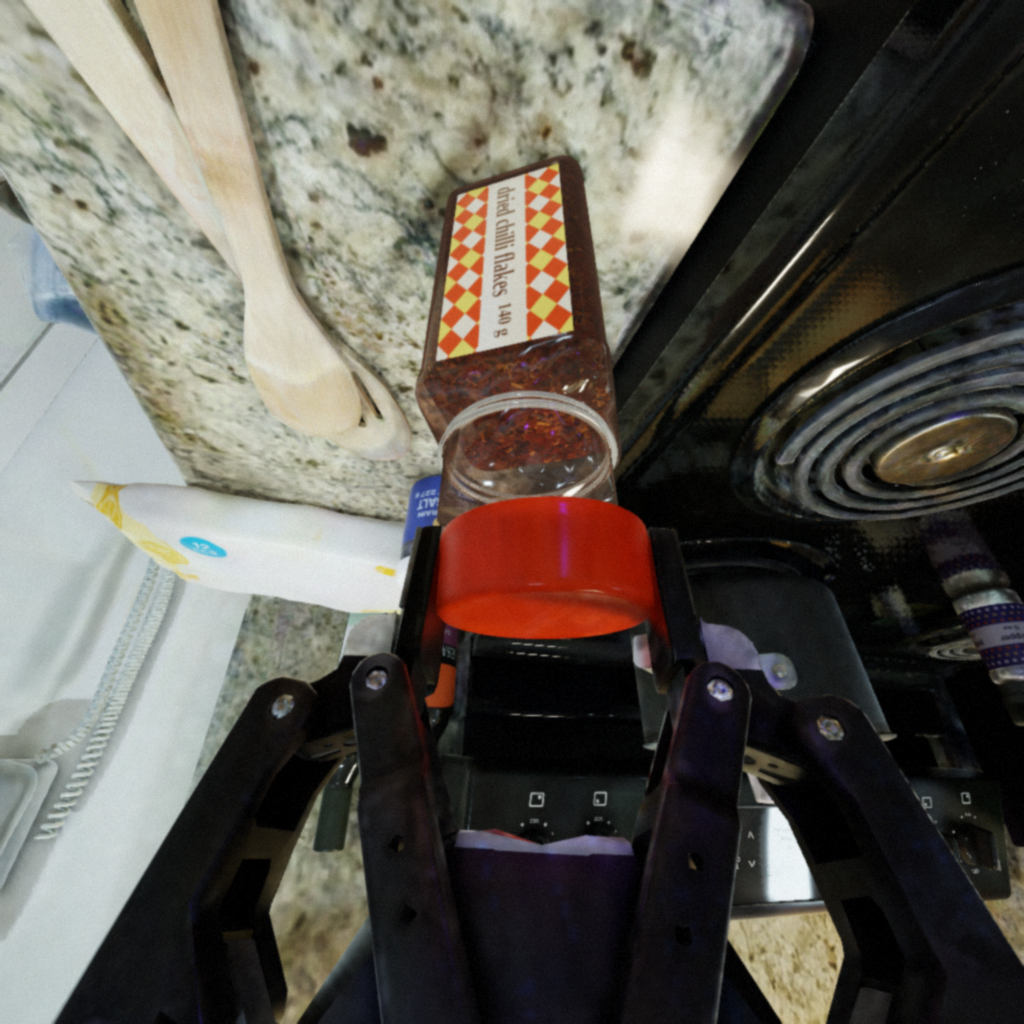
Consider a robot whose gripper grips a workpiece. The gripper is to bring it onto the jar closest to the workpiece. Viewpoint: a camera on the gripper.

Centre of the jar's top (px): (527, 523)
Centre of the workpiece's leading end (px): (542, 541)
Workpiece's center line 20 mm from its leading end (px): (543, 612)
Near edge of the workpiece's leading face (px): (542, 492)
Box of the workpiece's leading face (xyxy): [440, 494, 645, 573]
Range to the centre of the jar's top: 12.6 cm
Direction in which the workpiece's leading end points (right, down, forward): [0.01, -0.90, 0.44]
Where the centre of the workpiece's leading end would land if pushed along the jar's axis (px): (541, 527)

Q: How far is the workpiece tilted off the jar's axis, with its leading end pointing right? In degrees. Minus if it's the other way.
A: 0

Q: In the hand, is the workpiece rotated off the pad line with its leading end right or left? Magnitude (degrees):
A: Left, 1°

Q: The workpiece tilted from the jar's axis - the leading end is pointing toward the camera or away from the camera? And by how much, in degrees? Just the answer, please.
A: Toward, 4°

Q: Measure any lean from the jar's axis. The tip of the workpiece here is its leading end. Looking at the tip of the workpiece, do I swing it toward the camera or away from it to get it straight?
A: Away

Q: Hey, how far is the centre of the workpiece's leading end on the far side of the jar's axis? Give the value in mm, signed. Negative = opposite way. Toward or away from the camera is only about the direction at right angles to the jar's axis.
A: 2.4

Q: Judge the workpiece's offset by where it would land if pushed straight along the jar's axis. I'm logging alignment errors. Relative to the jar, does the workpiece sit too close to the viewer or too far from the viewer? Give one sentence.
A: It sits too far from the viewer.
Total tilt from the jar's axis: 4°
